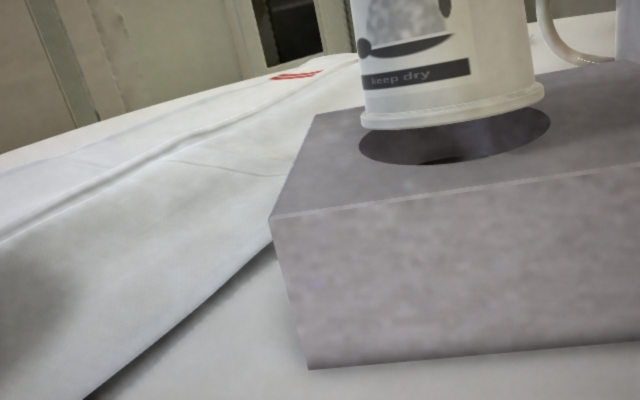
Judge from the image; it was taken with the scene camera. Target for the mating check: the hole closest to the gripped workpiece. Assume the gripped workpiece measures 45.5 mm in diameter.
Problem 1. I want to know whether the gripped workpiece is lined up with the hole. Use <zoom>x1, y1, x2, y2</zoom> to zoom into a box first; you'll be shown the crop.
<zoom>250, 0, 580, 330</zoom>
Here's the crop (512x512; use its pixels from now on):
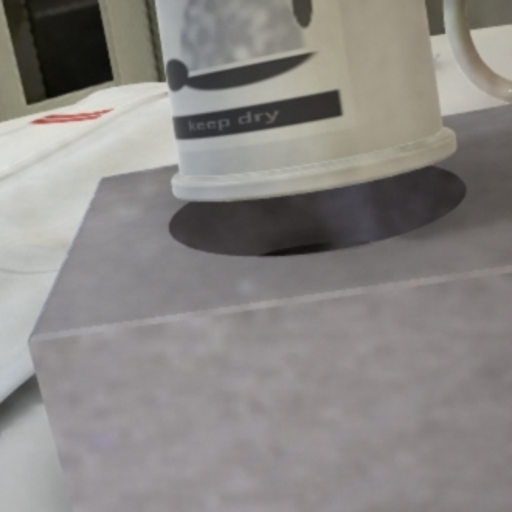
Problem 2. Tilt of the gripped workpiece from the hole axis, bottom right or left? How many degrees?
right, 1 degree
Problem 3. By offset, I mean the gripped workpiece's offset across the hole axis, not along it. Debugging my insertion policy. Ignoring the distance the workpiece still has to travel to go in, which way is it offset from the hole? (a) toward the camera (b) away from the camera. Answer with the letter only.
a
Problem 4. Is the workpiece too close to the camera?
Yes.
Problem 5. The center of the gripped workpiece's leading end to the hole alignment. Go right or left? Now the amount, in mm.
0 mm
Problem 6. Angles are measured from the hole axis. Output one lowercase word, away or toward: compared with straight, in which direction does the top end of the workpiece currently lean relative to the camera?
away
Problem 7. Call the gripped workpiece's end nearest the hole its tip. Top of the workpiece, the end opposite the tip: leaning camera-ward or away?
Away
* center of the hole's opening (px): [309, 202]
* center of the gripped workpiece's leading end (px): [308, 171]
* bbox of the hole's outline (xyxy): [168, 160, 466, 256]
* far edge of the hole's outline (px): [305, 166]
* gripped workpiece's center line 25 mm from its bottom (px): [288, 14]
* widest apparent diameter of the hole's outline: 300 px
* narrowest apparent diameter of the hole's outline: 87 px
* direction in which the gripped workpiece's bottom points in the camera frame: [0.19, 0.95, 0.25]
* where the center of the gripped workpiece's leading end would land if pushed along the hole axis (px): [312, 207]
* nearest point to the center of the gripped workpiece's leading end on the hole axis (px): [305, 167]
